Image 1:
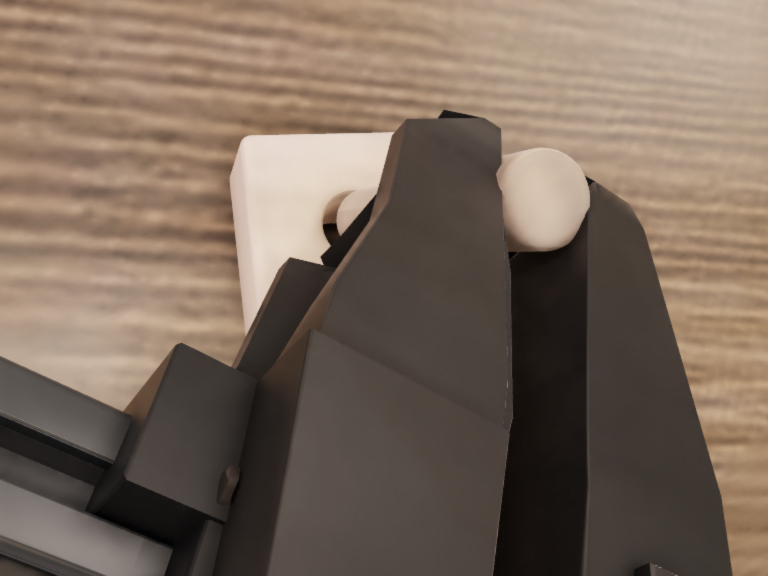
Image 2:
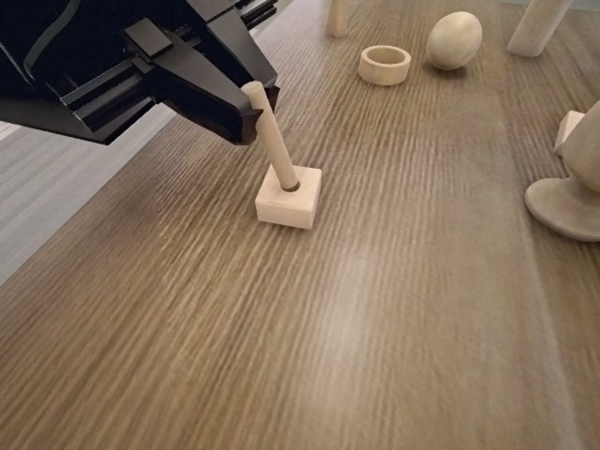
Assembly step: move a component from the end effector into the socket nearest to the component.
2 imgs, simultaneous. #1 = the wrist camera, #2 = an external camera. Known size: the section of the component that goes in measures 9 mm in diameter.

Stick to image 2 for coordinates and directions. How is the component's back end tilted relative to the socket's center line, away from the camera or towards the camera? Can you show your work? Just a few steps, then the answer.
If it were straight, the component would be seen about 46° from end-on
It's seen about 49° from end-on
Its back end leans 49 - 46 = 3° away from the camera, so its bottom points towards the camera
Answer: away
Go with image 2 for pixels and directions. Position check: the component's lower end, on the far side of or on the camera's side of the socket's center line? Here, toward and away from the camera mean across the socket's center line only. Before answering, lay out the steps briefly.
Image 2: bottom at (289, 182), socket at (290, 184)
Image 1: bottom at (367, 221), socket at (357, 224)
Let g be the gap along the axis, d the offset away from image 2's camera, and s the offset to the right in image 2
s ≈ -0.5 mm
In image 2 it looks 1.0 mm out along the axis: 0.71 g + 0.7 d = 1.0
In image 1 it looks 1.1 mm out along the axis: 0.39 g - 0.79 d + 0.47 s = 1.1
Solving: g = 2.1 mm, d = -0.7 mm
Answer: camera's side
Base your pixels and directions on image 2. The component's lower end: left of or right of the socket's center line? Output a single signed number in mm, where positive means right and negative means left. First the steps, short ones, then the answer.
Bottom at (289, 182), socket at (290, 184)
Gap along the axis ≈ 2.1 mm
Pushed straight in, it lands at (289, 185)
Its miss has a component of 0.9 px left
Scale that way ≈ 1.97 px/mm
Offset = 0.9 / 1.97 = 0.5 mm
Answer: -0.5
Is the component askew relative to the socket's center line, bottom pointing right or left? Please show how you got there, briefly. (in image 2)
Bottom at (289, 182)
30 mm back along its center line: (269, 131)
If it were straight, that would be at (287, 130)
The difference has a component of 18.0 px left
At about 2.38 px/mm, that's 18.0 / 2.38 = 7.6 mm
Its back end leans asin(7.6 / 30) = 15° that way, so its bottom points right
Answer: right
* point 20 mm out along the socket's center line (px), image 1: (398, 174)
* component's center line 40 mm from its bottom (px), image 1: (496, 199)
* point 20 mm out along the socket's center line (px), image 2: (289, 152)
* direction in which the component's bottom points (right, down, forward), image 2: [0.25, 0.60, 0.76]
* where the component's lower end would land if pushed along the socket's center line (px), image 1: (363, 225)
